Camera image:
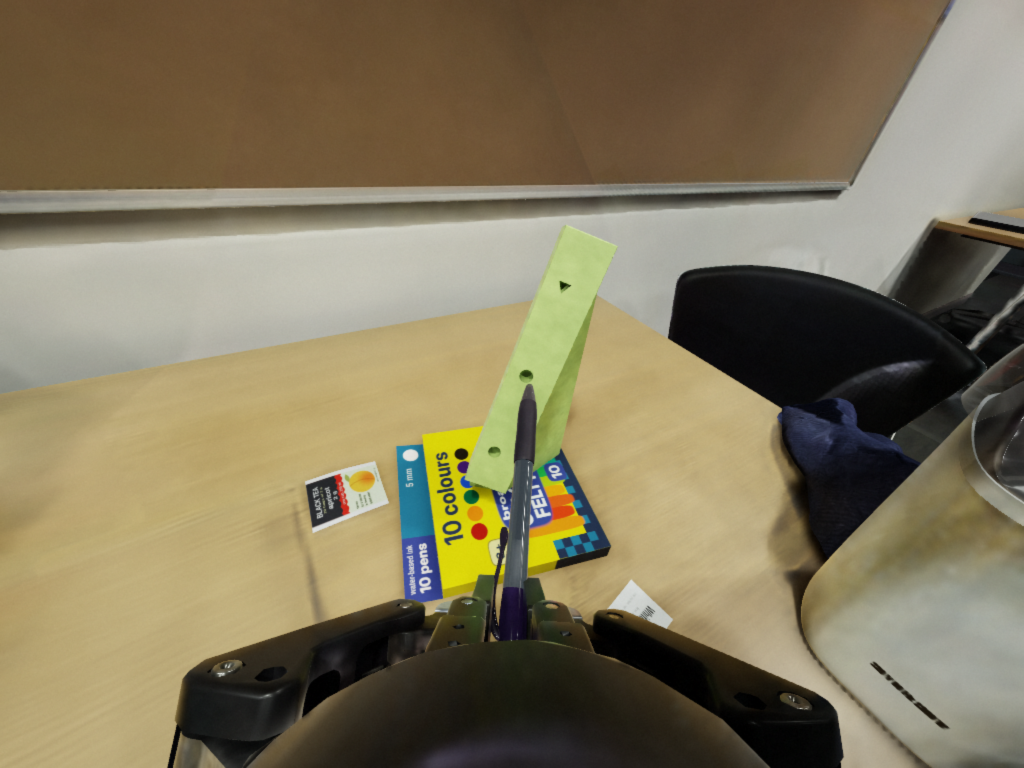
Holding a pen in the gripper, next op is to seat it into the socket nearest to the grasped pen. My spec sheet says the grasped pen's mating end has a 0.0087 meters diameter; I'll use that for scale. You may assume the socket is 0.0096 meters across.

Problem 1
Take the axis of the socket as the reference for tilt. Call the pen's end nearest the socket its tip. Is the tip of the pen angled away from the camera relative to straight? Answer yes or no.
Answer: no
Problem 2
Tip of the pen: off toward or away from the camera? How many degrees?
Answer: Toward, 29°
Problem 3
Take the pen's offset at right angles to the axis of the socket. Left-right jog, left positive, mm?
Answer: 2.3 mm
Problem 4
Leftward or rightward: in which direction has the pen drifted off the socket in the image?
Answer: Rightward
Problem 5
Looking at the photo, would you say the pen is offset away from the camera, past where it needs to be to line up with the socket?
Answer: No
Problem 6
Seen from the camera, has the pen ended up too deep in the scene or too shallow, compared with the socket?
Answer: Too shallow
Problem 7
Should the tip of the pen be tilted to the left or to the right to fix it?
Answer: The tip should be tilted to the left.
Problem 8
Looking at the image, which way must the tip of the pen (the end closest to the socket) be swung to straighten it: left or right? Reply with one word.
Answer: left
